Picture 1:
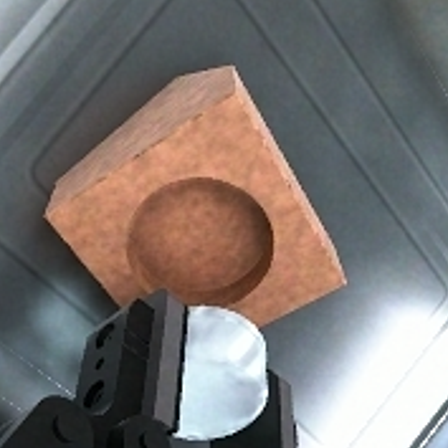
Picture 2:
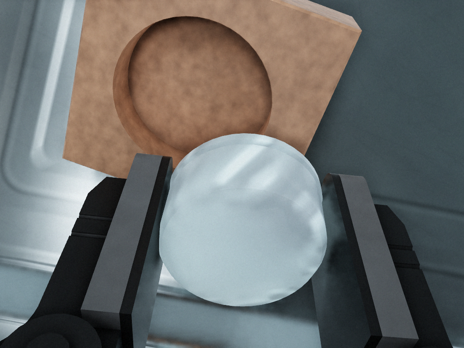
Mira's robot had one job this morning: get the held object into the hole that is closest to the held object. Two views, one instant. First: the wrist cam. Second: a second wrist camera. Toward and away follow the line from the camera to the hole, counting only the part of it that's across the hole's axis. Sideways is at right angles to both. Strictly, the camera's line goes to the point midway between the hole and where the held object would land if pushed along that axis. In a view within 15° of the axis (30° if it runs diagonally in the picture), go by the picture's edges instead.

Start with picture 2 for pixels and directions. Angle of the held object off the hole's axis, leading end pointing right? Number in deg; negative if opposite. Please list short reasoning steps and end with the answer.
Leading end at (244, 197)
10 mm back along its center line: (244, 229)
If it were straight, that would be at (238, 223)
The difference has a component of 7.7 px right
At about 5.14 px/mm, that's 7.7 / 5.14 = 1.5 mm
Its rear end leans asin(1.5 / 10) = 9° that way, so its leading end points left
=> -9

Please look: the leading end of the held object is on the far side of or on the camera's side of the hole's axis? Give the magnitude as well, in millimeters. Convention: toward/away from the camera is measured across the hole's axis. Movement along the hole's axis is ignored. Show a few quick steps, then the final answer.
Picture 2: leading end at (244, 197), hole at (190, 100)
Picture 1: leading end at (200, 352), hole at (199, 248)
Let g be the gap along the axis, d the offset away from picture 2's camera, and s the offset to the right in picture 2
s ≈ 18.8 mm
In picture 2 it looks 10.3 mm out along the axis: 0.38 g + 0.9 d - 0.22 s = 10.3
In picture 1 it looks 0.0 mm across the axis (right is positive): -0.88 d + 0.48 s = 0.0
Solving: g = 13.7 mm, d = 10.3 mm
=> far side, 10.3 mm

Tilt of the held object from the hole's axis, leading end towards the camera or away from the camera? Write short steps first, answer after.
Leading end at (244, 197)
10 mm back along its center line: (244, 229)
If it were straight, that would be at (238, 223)
The difference has a component of 2.8 px away from the camera
At about 4.3 px/mm, that's 2.8 / 4.3 = 0.7 mm
Its rear end leans asin(0.7 / 10) = 4° that way, so its leading end points towards the camera
=> towards
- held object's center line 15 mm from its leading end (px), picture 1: (202, 398)
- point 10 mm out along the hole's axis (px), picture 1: (199, 269)
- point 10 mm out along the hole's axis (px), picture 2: (180, 115)
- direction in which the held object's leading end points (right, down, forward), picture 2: [0.02, -0.56, 0.83]
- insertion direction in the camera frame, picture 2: [0.13, -0.46, 0.88]
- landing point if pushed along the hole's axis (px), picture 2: (250, 168)
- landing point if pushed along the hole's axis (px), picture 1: (200, 321)
